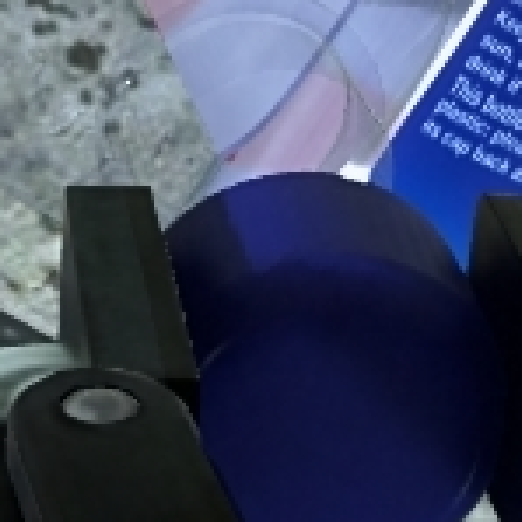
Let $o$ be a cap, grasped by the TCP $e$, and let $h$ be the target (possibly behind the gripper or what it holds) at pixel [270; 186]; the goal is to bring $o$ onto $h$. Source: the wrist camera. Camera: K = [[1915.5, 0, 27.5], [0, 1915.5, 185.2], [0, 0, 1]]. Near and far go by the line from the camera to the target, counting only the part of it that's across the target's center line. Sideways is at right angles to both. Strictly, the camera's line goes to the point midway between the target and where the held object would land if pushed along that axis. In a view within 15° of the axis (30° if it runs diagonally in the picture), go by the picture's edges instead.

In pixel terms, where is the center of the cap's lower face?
[293, 329]

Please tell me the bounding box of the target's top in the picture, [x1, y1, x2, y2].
[146, 70, 393, 295]

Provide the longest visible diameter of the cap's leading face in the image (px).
351 px

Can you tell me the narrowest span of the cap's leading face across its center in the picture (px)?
303 px

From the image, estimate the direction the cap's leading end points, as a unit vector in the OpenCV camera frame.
[-0.03, -0.40, 0.91]

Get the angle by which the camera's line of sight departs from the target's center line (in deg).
30 degrees

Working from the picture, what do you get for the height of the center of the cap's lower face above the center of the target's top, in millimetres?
25.0 mm

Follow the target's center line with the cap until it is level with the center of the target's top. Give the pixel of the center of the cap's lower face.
[233, 202]

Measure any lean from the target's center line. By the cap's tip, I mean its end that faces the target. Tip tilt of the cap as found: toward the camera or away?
As found, the tip is tilted 5° away from the camera.

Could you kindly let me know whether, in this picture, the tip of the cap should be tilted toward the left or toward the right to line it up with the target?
The tip should be tilted toward the left.

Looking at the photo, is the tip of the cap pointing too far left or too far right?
It's pointing too far right.

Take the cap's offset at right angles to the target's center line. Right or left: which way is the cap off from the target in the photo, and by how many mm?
Left, 4.1 mm
